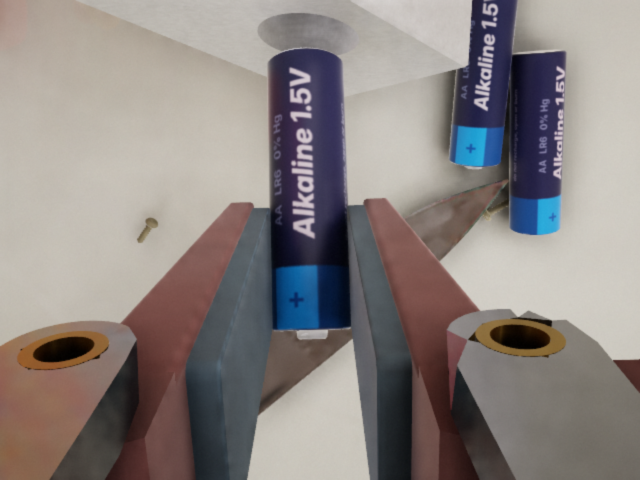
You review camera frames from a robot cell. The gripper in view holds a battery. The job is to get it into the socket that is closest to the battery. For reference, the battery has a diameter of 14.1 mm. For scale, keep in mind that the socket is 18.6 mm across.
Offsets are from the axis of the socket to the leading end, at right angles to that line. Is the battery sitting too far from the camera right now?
Yes
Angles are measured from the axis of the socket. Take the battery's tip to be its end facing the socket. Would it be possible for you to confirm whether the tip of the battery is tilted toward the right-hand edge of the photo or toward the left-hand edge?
It is tilted toward the left-hand edge.
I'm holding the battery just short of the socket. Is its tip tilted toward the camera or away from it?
Away from the camera.
